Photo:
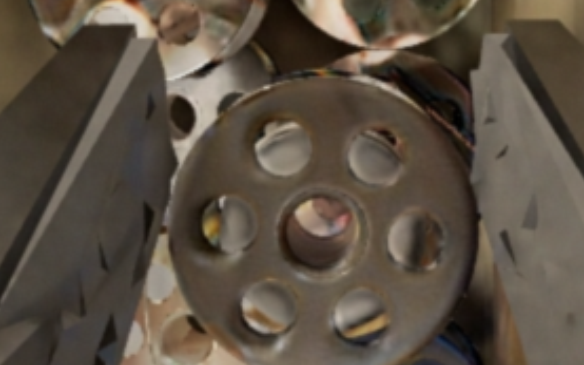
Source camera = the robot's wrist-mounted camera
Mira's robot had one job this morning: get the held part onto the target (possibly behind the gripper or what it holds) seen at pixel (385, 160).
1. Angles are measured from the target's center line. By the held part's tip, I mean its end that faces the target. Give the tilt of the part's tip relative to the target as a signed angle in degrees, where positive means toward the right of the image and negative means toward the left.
-4°
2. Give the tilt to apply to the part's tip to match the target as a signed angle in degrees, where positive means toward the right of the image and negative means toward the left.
+4°
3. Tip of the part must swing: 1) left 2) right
2
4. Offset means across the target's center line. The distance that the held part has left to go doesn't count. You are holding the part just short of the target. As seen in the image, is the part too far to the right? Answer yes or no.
No
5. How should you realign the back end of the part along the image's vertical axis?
Tilt it up
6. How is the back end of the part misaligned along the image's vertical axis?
Tilted down
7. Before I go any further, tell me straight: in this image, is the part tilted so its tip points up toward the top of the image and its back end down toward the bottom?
Yes
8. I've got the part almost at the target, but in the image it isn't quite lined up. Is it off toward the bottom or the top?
bottom
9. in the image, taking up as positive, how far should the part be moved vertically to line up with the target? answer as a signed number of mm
+2 mm
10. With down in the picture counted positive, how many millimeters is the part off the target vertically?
2 mm
